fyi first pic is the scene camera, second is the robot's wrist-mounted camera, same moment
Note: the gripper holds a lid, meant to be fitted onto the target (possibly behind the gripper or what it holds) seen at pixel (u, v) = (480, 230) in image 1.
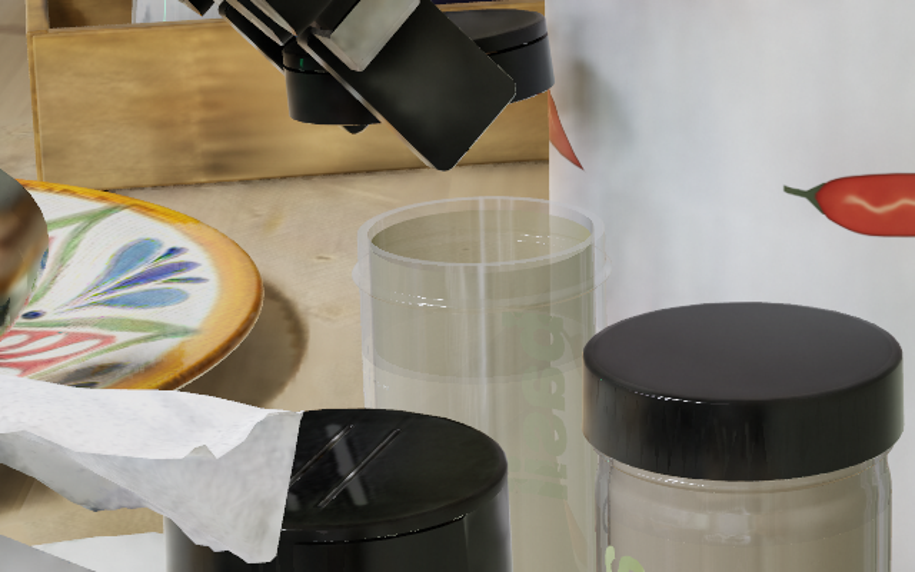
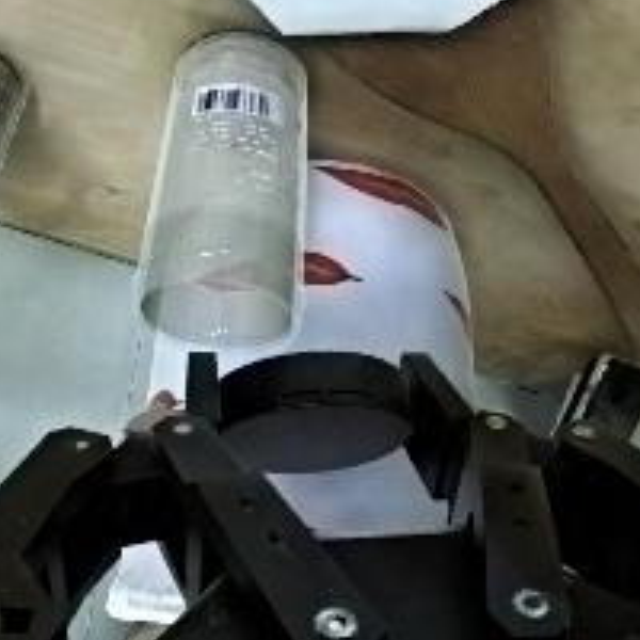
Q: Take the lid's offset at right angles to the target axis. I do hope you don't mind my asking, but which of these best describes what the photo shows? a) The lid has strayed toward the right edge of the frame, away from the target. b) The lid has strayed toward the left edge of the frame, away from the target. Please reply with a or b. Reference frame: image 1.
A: b

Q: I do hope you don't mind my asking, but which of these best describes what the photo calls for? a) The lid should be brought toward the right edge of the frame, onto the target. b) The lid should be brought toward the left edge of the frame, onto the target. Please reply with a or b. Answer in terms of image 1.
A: a

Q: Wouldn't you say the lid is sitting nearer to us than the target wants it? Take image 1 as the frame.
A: No

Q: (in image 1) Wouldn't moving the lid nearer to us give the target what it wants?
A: Yes

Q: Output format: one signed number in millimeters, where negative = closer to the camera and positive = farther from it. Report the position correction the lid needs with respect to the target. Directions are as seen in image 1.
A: -23.6

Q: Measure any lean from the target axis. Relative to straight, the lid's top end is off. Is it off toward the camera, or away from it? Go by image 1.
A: away

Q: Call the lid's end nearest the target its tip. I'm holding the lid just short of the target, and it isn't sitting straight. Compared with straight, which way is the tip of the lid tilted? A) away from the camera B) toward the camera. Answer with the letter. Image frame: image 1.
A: B

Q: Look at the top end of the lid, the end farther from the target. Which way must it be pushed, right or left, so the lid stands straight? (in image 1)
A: Right

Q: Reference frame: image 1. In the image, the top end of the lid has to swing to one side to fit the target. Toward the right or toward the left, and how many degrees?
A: Toward the right, 5°
